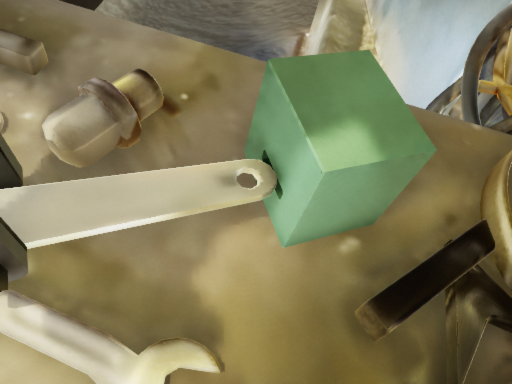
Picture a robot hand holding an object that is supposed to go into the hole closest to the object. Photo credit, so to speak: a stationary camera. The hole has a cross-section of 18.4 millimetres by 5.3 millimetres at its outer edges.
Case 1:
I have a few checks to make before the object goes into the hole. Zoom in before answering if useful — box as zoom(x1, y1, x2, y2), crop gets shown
zoom(130, 90, 340, 300)
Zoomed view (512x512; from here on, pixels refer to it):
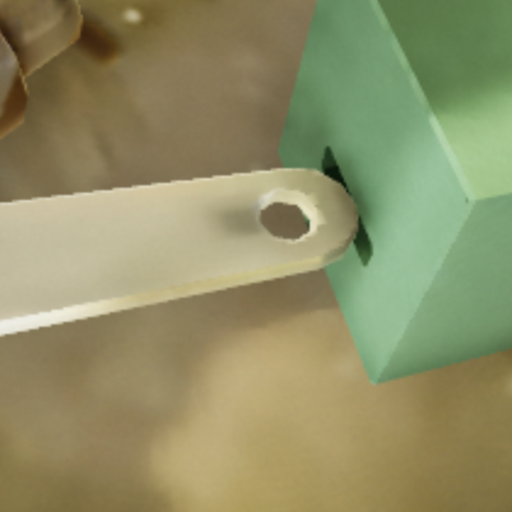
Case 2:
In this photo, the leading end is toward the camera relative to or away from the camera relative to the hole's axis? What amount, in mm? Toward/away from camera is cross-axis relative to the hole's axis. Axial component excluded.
Toward, 5.6 mm
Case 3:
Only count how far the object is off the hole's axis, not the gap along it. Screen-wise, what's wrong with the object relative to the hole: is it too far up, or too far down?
It's too far down on the screen.
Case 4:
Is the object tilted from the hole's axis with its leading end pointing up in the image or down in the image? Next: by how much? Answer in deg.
Down, 1.3°
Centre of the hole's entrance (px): x=346, y=205
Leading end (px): x=354, y=209
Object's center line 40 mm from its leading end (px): x=53, y=258
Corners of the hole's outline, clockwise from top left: x=327, y=142, x=374, y=249, x=365, y=270, x=320, y=165
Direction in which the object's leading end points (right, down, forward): [0.94, -0.16, 0.31]
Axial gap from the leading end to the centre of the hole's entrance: 1.1 mm
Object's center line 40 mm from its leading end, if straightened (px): x=54, y=266
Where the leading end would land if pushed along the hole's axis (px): x=362, y=207
